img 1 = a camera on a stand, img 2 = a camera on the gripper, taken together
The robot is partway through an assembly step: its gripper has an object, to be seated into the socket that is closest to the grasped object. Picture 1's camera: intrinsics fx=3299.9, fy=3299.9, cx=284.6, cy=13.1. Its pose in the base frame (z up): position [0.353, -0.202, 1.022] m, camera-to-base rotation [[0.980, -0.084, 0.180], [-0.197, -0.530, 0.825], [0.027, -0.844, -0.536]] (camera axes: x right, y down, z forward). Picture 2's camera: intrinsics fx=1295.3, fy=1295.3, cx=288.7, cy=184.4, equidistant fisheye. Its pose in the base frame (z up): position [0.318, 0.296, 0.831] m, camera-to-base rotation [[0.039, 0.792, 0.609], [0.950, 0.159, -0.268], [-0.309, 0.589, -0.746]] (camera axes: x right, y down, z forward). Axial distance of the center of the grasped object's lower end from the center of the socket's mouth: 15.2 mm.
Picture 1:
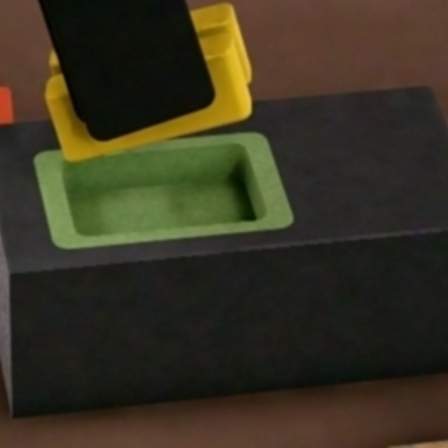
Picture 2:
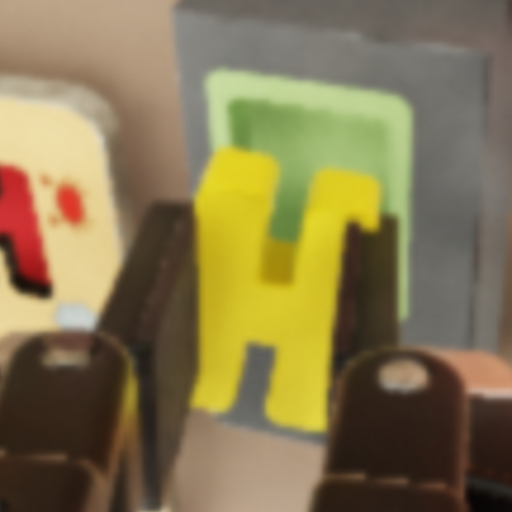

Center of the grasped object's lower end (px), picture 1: [159, 114]
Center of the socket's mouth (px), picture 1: [162, 189]
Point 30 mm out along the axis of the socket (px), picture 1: [163, 41]
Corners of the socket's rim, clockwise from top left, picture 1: [57, 159], [244, 142], [269, 219], [76, 237]
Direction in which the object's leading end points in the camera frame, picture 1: [0.26, 0.89, 0.37]
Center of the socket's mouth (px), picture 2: [310, 203]
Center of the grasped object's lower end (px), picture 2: [277, 269]
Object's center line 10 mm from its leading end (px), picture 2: [269, 305]
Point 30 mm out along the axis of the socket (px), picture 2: [239, 346]
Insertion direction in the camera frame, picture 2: [0.31, -0.59, 0.75]
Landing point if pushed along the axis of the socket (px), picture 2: [311, 200]
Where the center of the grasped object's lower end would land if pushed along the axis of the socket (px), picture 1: [159, 188]
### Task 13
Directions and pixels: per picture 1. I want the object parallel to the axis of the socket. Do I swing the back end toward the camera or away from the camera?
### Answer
Toward
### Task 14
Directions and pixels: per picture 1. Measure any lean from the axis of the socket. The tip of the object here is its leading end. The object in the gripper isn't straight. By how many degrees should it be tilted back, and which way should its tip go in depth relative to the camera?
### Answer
10°, tip away from the camera
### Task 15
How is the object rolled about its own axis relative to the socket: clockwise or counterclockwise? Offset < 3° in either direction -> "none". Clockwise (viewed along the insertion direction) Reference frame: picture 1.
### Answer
Clockwise
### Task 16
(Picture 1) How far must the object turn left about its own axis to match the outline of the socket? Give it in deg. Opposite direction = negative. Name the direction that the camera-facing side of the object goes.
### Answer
-9
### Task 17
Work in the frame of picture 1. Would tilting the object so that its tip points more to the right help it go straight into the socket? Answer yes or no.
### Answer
no
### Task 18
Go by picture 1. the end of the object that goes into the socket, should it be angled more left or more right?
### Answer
left
